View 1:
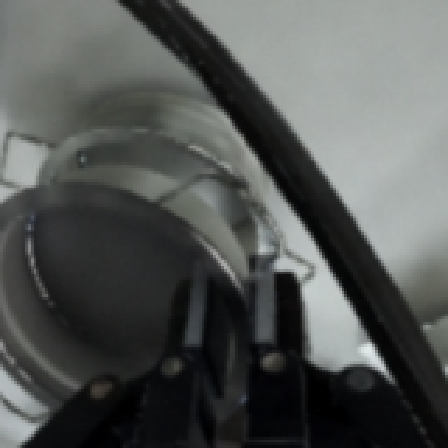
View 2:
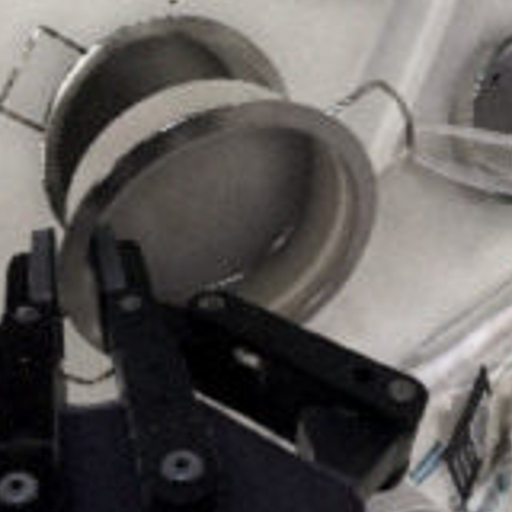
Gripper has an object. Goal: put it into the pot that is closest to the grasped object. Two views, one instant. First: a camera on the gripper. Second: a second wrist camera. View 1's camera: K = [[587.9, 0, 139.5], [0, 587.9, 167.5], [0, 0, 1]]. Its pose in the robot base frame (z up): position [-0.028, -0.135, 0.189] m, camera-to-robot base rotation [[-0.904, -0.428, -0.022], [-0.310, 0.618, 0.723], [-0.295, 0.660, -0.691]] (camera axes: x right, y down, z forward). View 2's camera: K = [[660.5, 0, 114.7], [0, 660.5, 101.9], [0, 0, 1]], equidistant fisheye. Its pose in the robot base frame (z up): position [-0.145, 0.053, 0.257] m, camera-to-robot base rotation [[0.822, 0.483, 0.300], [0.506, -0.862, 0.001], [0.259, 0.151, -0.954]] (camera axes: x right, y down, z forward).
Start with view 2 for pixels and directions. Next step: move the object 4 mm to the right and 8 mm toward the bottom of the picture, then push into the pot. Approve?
Not yet. That move goes the wrong way. Swing the object's rear end 17 degrees toward the top of the picture, pivoting on its leading end. Shift the object 4 mm to the right and 8 mm toward the top of the picture. Then slide it straight in.

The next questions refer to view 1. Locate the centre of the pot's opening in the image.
(149, 226)

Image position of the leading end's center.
(132, 271)

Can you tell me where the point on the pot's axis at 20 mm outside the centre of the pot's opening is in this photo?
(134, 265)

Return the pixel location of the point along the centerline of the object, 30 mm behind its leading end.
(100, 324)

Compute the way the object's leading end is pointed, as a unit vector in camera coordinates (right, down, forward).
[0.32, -0.41, 0.86]

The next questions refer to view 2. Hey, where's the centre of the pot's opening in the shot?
(177, 152)

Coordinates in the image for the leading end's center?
(196, 197)

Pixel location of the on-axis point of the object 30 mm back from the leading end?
(229, 256)

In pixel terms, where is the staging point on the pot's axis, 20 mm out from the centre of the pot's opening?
(198, 166)

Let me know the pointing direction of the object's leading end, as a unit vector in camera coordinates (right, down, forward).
[-0.22, -0.44, 0.87]

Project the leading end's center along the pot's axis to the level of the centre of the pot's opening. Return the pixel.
(166, 175)

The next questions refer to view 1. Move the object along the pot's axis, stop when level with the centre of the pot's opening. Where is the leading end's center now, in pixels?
(154, 213)
